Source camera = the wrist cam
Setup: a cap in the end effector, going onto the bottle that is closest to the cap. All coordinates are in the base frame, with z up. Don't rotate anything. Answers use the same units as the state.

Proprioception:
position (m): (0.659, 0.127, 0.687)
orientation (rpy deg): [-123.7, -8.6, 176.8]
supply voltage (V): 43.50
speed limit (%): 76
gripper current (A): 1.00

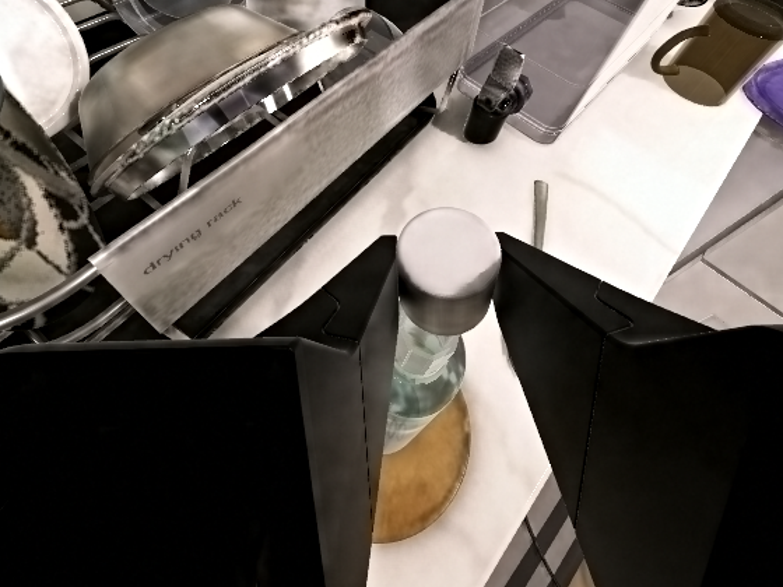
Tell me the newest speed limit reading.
76%
